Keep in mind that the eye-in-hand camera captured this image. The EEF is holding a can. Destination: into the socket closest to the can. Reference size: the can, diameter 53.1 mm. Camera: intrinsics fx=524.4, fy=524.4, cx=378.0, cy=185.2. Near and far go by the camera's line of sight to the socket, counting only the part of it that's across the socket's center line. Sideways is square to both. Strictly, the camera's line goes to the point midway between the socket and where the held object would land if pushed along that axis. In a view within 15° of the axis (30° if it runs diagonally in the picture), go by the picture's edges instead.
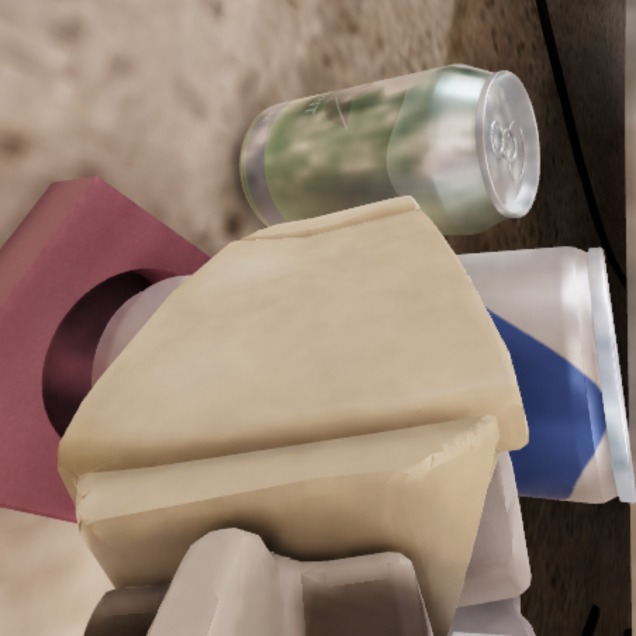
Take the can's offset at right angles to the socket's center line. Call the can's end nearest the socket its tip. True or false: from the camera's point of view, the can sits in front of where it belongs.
False

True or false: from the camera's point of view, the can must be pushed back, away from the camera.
False

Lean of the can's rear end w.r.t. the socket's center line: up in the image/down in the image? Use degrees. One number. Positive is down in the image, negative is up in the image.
-9.1

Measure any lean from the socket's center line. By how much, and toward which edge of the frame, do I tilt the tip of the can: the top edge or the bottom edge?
9.1° toward the top edge

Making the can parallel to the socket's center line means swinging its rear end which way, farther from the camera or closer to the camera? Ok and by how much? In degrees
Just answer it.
closer, 10.2 deg

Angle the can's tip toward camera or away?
away

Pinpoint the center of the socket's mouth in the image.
[141, 359]

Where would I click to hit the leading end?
[157, 362]

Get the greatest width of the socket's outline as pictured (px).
203 px

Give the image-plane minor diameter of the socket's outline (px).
159 px

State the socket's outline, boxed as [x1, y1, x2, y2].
[42, 268, 216, 458]

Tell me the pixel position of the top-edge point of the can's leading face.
[175, 289]

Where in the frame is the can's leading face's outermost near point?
[95, 345]

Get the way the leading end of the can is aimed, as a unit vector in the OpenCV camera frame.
[-0.91, 0.13, 0.38]

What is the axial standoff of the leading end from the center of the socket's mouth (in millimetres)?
5 mm

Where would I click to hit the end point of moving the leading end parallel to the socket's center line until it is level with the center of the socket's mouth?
[147, 360]
